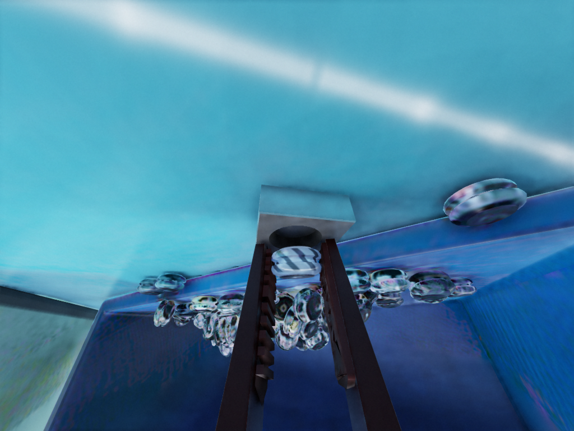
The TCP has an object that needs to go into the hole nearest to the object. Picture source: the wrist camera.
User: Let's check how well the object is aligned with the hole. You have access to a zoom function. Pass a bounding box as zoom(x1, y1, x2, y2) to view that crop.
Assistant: zoom(250, 210, 350, 310)
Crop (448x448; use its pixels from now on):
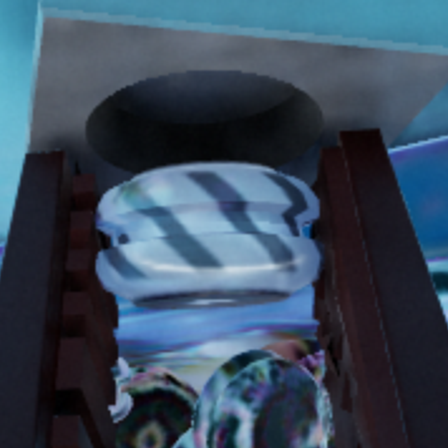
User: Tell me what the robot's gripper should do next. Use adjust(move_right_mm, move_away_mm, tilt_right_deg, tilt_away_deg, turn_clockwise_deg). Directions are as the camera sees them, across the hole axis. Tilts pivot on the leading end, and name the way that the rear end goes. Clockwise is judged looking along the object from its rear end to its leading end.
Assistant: adjust(0.3, -5.7, 0, -11, 0)
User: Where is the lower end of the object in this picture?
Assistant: (204, 178)
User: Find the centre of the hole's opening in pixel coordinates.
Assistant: (204, 133)
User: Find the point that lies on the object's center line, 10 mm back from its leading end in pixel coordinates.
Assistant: (210, 280)
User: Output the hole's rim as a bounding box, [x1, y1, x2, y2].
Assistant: [84, 70, 323, 182]
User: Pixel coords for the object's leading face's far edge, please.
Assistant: (205, 198)
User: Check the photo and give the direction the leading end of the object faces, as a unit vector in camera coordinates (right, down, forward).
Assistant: [-0.04, -0.91, 0.41]
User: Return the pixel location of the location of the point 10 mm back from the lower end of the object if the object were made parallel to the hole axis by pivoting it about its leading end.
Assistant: (209, 276)
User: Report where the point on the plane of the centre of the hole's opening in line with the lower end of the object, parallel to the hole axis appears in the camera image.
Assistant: (203, 158)
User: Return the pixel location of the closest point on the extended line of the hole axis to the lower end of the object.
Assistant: (205, 154)
